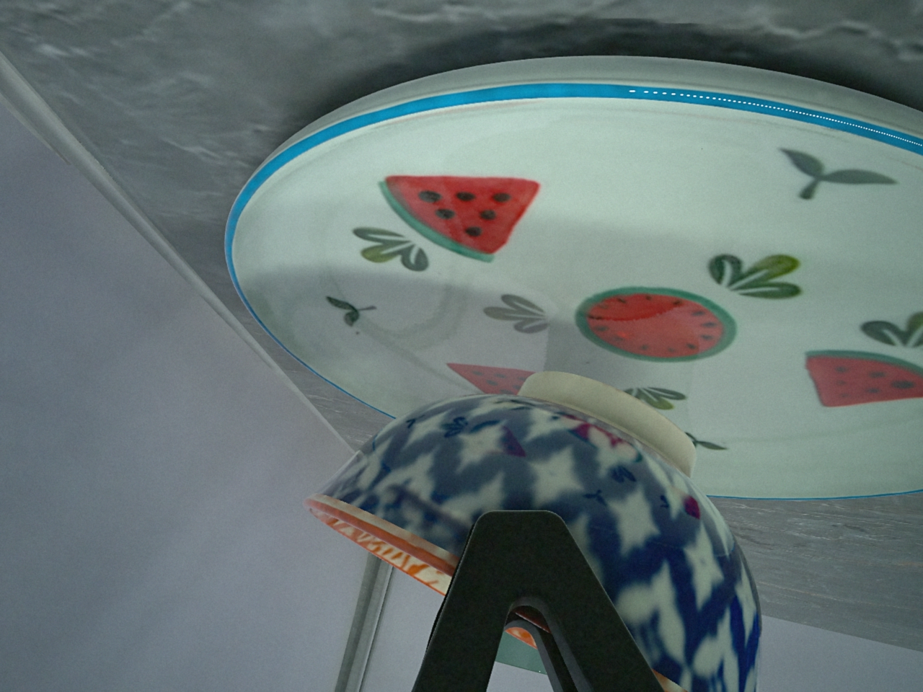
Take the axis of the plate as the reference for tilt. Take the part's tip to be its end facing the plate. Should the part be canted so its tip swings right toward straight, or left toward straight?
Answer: Left
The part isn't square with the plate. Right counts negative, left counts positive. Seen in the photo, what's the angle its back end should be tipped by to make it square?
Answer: -15°
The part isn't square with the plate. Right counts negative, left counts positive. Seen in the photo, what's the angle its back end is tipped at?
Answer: 15°
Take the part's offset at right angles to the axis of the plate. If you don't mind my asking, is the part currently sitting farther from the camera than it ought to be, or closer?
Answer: farther
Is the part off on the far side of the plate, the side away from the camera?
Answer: Yes
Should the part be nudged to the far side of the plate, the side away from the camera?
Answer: No
